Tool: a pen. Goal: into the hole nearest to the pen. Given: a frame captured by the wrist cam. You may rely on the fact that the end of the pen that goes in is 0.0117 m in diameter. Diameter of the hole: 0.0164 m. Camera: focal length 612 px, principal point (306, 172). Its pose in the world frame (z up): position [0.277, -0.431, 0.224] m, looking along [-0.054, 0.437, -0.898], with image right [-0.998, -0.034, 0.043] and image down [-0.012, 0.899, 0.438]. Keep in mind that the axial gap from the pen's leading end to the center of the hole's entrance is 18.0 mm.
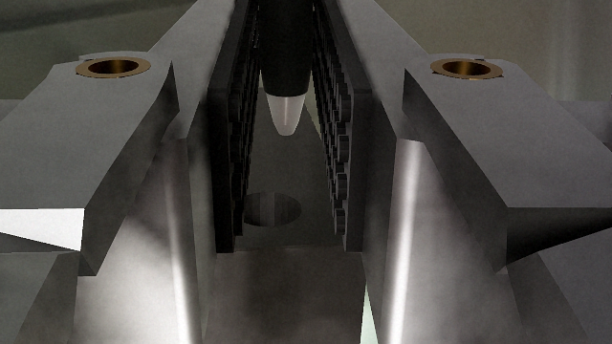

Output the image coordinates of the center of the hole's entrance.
(267, 208)
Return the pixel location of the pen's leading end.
(285, 133)
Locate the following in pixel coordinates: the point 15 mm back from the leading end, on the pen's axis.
(285, 68)
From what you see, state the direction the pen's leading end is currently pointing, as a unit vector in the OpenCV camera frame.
[-0.01, 0.90, 0.43]
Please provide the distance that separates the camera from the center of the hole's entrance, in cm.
14.3 cm
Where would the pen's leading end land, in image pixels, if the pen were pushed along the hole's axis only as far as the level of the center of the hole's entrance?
(284, 203)
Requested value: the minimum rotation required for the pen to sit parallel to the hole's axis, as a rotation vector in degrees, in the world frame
[0, 0, -1]
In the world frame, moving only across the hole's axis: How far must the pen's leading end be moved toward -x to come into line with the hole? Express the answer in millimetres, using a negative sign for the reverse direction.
-4.1
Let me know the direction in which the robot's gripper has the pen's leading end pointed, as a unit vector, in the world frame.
[-0.02, 1.00, 0.01]
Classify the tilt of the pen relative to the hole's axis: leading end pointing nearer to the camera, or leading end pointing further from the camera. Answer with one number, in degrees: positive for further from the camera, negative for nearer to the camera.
0
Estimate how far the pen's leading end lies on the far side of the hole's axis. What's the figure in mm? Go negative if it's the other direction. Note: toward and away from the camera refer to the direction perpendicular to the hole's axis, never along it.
2.5
